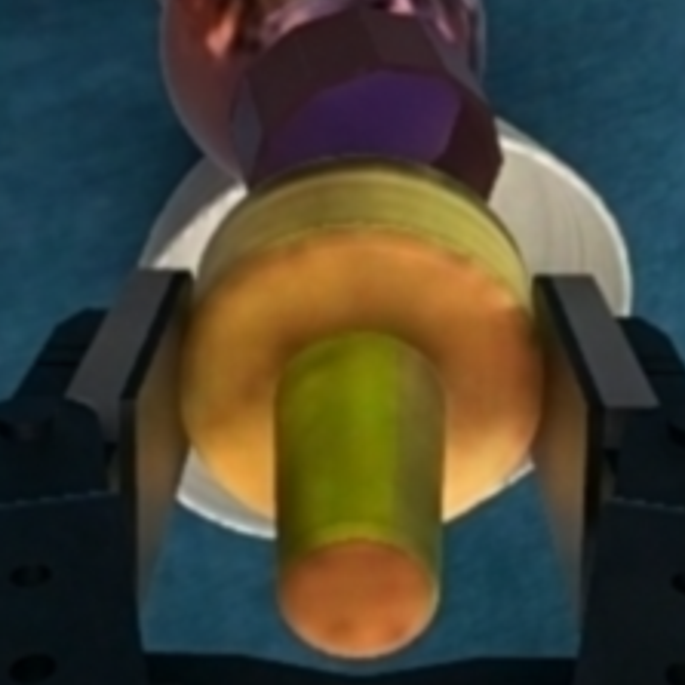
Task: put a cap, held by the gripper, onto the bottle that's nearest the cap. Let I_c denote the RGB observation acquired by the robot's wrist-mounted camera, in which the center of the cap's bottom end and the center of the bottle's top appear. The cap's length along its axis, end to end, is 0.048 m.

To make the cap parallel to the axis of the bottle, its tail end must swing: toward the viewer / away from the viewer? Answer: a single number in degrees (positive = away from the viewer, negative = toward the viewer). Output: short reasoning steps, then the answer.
Leading end at (361, 297)
30 mm back along its center line: (359, 464)
If it were straight, that would be at (426, 488)
The difference has a component of 38.9 px toward the viewer
At about 6.72 px/mm, that's 38.9 / 6.72 = 5.8 mm
Its tail end leans asin(5.8 / 30) = 11° that way, so its leading end points away from the viewer
Answer: 11
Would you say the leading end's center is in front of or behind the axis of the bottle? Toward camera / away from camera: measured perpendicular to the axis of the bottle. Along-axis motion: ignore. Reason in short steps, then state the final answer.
Leading end at (361, 297), bottle at (377, 175)
Gap along the axis ≈ 17.5 mm
Pushed straight on, it lands at (332, 212)
Its miss has a component of 18.6 px away from the viewer
Scale that way ≈ 5.91 px/mm
Offset = 18.6 / 5.91 = 3.1 mm
Answer: behind
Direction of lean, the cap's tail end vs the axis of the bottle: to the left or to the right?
left
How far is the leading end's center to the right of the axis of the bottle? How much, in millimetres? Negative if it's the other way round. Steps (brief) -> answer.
Leading end at (361, 297), bottle at (377, 175)
Gap along the axis ≈ 17.5 mm
Pushed straight on, it lands at (332, 212)
Its miss has a component of 55.6 px to the left
Scale that way ≈ 7.47 px/mm
Offset = 55.6 / 7.47 = 7.4 mm
Answer: -7.4
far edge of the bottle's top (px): (411, 268)
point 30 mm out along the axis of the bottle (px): (439, 326)
